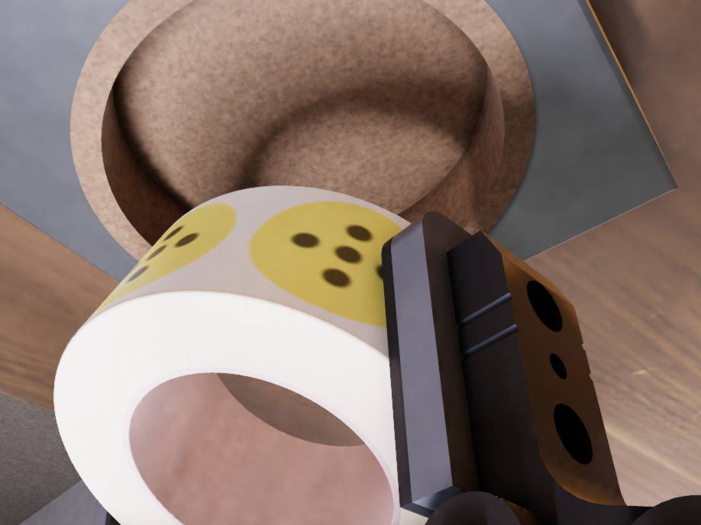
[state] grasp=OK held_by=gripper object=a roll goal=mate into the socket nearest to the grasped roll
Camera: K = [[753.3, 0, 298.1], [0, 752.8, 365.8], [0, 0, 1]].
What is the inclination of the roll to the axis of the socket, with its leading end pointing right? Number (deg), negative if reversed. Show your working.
Leading end at (314, 360)
20 mm back along its center line: (273, 444)
If it were straight, that would be at (320, 468)
The difference has a component of 44.2 px left
At about 6.73 px/mm, that's 44.2 / 6.73 = 6.6 mm
Its tail end leans asin(6.6 / 20) = 19° that way, so its leading end points right
Answer: +19

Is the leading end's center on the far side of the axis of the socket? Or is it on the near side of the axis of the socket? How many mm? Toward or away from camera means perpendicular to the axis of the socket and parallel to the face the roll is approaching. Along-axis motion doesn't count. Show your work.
Leading end at (314, 360), socket at (303, 169)
Gap along the axis ≈ 30.0 mm
Pushed straight in, it lands at (307, 231)
Its miss has a component of 62.1 px to the far side
Scale that way ≈ 4.17 px/mm
Offset = 62.1 / 4.17 = 14.9 mm
Answer: 14.9 mm to the far side

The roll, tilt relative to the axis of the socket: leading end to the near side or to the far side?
Far side
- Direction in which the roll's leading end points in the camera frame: [0.31, -0.62, 0.72]
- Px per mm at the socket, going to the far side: 4.6
